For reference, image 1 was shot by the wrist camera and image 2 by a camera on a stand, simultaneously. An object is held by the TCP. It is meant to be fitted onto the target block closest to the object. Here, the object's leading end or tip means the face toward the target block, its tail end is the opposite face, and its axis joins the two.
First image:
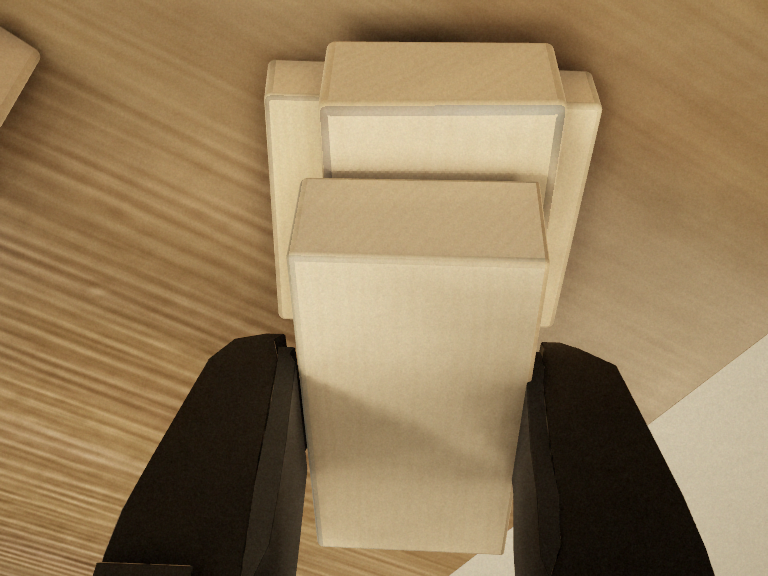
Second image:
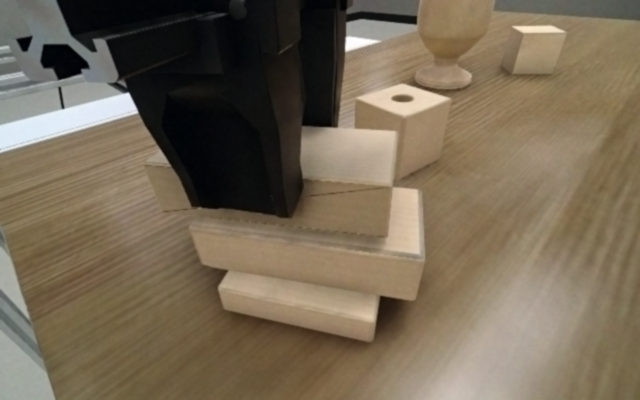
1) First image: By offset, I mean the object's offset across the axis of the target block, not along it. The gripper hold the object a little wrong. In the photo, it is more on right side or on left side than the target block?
Left side
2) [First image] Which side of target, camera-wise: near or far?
Far.
